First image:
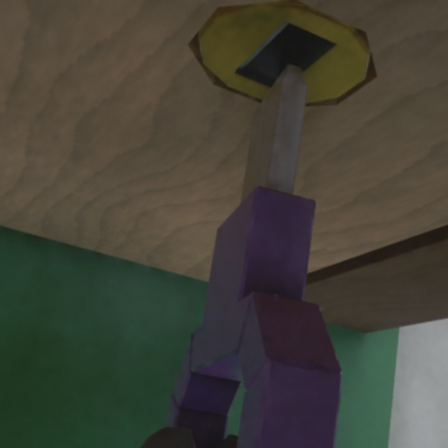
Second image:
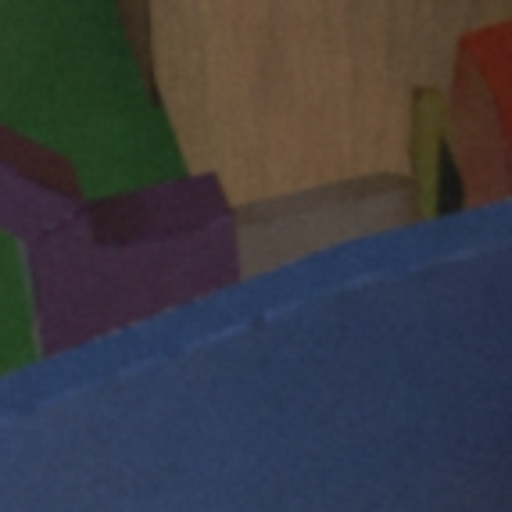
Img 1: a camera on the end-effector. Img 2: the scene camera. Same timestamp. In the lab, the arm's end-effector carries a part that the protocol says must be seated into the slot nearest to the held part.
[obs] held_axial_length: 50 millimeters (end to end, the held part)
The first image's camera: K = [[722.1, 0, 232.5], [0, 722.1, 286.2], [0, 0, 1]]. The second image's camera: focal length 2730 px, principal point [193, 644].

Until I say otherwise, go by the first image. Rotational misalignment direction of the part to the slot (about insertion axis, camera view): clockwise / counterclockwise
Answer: counterclockwise
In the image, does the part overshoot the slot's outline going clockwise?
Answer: No.
